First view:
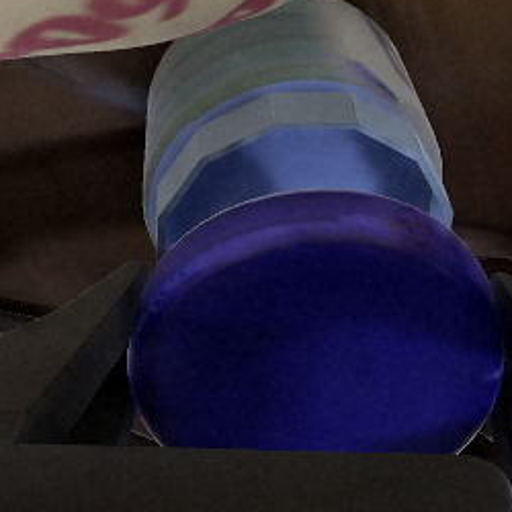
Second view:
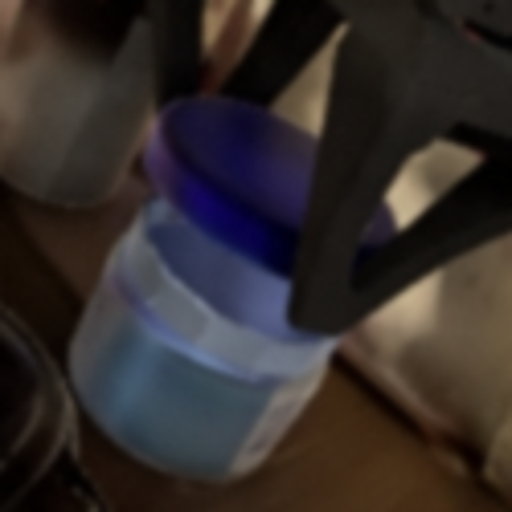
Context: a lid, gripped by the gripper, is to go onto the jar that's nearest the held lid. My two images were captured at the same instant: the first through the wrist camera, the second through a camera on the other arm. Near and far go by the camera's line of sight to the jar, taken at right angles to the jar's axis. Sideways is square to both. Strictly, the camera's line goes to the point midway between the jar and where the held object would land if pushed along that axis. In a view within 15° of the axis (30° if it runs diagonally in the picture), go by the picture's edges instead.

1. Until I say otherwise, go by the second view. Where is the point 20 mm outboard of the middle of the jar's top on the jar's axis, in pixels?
[281, 202]
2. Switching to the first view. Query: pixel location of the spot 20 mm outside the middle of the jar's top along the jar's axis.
[319, 324]
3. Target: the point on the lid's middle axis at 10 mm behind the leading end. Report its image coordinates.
[320, 368]
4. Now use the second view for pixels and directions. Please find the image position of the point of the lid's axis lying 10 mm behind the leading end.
[279, 179]
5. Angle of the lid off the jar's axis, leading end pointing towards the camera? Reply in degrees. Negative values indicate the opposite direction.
5
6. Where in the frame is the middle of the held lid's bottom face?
[263, 214]
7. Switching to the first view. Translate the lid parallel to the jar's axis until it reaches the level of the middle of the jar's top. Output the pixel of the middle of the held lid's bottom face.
[308, 262]
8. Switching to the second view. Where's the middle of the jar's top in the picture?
[246, 263]
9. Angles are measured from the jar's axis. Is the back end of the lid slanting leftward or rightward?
It slants leftward.
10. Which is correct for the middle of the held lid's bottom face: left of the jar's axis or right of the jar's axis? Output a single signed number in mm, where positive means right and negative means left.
-2.1
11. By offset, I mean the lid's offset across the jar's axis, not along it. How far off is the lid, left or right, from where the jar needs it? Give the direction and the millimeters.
2.1 mm left
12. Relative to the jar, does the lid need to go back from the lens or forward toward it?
Back from the lens, 2.9 mm.
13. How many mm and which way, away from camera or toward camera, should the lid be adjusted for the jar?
2.9 mm away from the camera.
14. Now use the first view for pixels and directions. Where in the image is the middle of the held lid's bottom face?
[319, 325]
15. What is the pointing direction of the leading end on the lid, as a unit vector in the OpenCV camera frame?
[-0.04, -0.44, 0.89]
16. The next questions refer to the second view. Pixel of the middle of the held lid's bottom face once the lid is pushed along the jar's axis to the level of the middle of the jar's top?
[235, 264]
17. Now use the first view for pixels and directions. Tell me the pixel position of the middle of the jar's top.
[305, 246]
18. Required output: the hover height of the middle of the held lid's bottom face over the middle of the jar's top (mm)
16.3 mm
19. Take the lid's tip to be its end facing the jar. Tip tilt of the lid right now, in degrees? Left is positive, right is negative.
-6°
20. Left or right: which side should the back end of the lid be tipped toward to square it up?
Right
